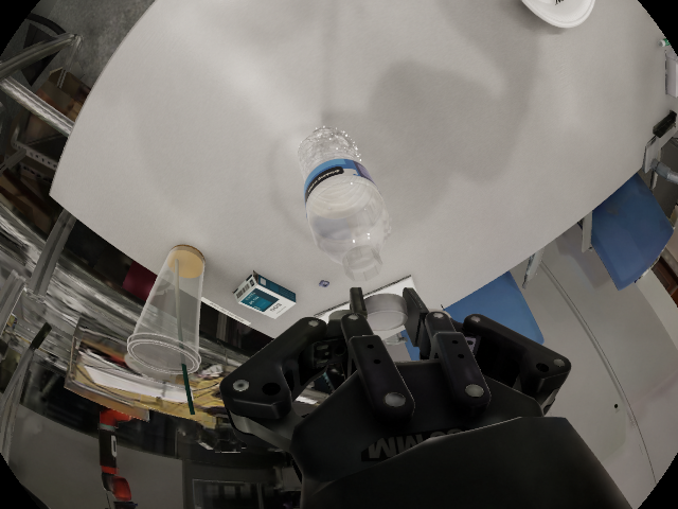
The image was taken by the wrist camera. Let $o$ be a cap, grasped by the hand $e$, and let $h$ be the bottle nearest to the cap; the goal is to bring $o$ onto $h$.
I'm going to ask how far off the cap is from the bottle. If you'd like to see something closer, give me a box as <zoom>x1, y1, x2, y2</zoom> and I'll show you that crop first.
<zoom>310, 240, 430, 360</zoom>
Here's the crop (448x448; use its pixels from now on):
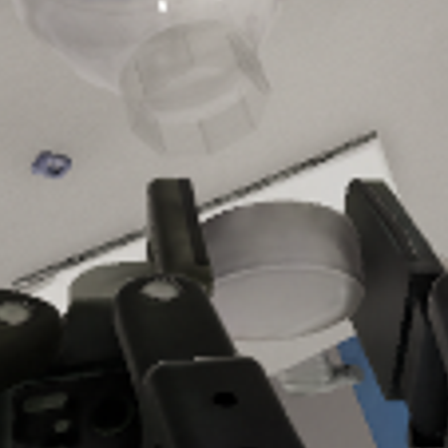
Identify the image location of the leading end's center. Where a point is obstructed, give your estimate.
(269, 243)
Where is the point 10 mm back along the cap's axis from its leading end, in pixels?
(274, 297)
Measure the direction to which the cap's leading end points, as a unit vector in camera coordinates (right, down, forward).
[0.00, -0.77, 0.64]
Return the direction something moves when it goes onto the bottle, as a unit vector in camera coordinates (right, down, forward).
[-0.17, -0.69, 0.71]
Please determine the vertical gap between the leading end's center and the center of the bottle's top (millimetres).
19.3 mm
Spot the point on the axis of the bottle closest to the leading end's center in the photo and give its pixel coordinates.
(230, 202)
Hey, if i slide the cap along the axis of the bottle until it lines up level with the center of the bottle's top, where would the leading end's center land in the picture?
(240, 155)
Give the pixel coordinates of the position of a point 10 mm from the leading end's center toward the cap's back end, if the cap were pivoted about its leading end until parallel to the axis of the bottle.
(285, 292)
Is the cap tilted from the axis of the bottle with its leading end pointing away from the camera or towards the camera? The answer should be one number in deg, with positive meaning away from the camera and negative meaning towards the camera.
-3.5
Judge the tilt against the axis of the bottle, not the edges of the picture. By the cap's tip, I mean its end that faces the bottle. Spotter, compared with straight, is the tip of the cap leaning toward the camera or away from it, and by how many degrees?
Toward the camera, 3.5°
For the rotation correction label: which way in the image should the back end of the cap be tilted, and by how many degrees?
Right, 10.9°
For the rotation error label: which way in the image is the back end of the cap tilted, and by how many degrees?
Left, 10.9°
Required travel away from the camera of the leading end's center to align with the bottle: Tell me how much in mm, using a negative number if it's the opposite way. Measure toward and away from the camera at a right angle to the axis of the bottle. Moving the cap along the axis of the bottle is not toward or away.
-14.8
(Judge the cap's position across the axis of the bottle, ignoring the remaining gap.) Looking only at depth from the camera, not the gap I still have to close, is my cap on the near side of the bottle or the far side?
It's on the far side.
